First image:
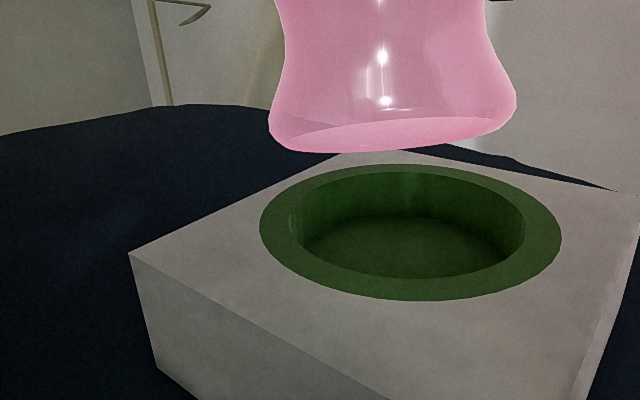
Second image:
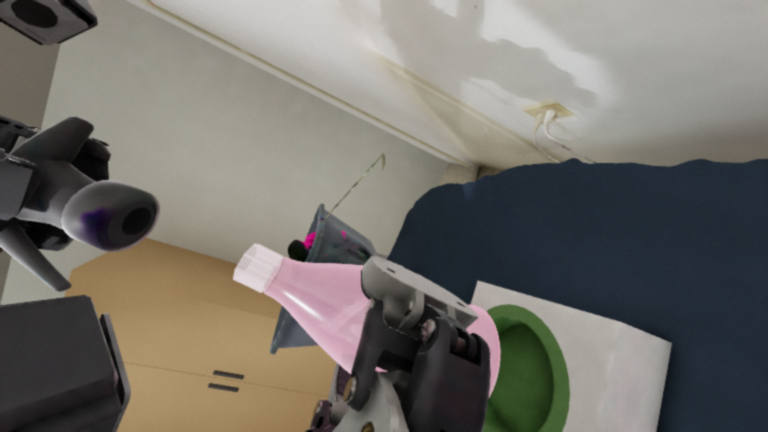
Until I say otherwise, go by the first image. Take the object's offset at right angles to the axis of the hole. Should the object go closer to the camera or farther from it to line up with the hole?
Closer
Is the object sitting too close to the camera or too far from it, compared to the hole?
Too far
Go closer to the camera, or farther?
Closer.
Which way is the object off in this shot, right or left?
It's off to the left.
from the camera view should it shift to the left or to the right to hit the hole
to the right
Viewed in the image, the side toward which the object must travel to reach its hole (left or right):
Right
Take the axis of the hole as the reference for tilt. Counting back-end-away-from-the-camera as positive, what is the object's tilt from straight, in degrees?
9 degrees
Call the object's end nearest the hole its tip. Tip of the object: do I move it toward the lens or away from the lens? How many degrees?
Away from the lens, 9°
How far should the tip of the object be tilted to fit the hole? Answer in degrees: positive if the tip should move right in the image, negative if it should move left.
-5°
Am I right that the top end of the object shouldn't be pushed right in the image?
No
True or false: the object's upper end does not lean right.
true
